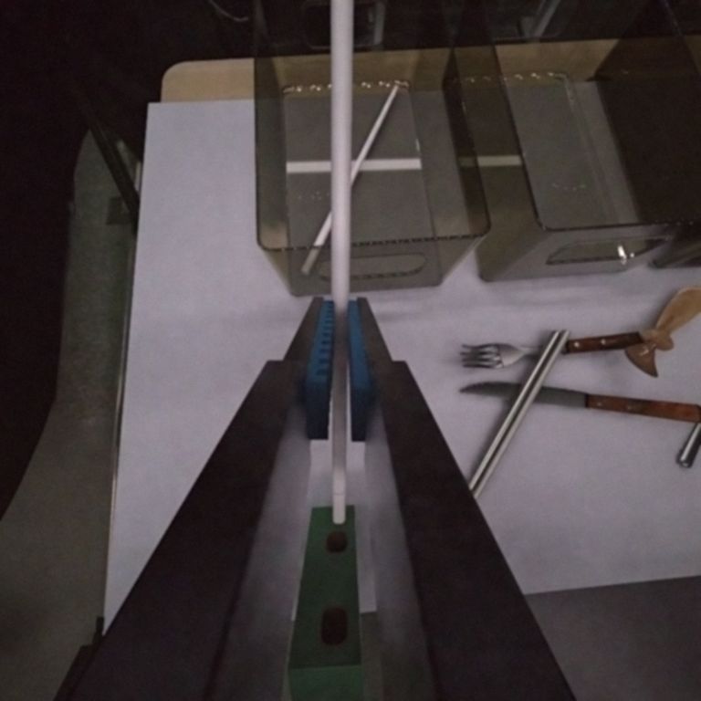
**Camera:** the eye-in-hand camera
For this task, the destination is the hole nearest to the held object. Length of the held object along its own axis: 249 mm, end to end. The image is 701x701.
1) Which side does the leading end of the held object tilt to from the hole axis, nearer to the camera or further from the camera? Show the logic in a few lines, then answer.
Leading end at (338, 517)
50 mm back along its center line: (339, 456)
If it were straight, that would be at (333, 443)
The difference has a component of 12.3 px nearer to the camera
At about 1.25 px/mm, that's 12.3 / 1.25 = 9.8 mm
Its rear end leans asin(9.8 / 50) = 11° that way, so its leading end points further from the camera
So: further

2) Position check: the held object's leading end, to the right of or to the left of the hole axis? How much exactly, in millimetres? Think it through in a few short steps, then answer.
Leading end at (338, 517), hole at (336, 541)
Gap along the axis ≈ 15.8 mm
Pushed straight in, it lands at (340, 538)
Its miss has a component of 3.9 px to the right
Scale that way ≈ 1.69 px/mm
Offset = 3.9 / 1.69 = 2.3 mm
So: right, 2.3 mm
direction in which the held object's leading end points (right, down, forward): [-0.02, 0.91, 0.42]
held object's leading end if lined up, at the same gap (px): (335, 520)
